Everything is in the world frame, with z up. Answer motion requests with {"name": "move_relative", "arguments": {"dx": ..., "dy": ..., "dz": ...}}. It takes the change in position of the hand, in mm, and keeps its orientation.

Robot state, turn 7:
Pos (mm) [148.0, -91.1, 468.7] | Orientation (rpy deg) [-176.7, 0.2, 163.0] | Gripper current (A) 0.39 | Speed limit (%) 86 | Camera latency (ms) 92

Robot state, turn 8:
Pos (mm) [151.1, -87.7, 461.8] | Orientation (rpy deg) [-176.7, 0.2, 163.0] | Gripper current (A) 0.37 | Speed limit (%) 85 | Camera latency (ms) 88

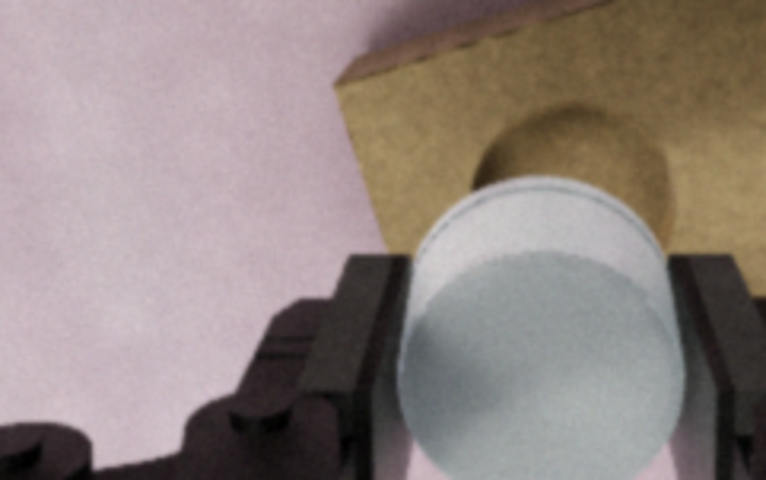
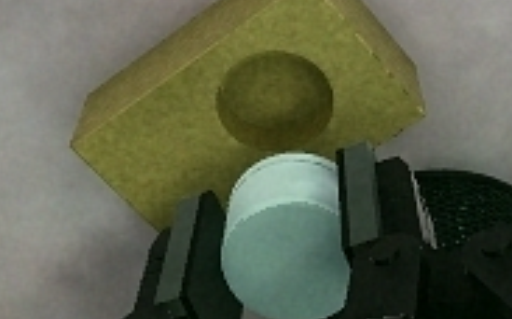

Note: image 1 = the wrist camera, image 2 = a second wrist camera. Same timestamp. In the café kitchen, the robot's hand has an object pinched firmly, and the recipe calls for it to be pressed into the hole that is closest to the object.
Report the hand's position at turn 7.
[148.0, -91.1, 468.7]

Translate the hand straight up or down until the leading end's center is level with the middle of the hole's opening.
{"name": "move_relative", "arguments": {"dx": 0.0, "dy": 0.0, "dz": -47.3}}

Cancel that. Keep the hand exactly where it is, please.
{"name": "move_relative", "arguments": {"dx": 0.0, "dy": 0.0, "dz": 0.0}}

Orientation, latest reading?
[-176.7, 0.2, 163.0]
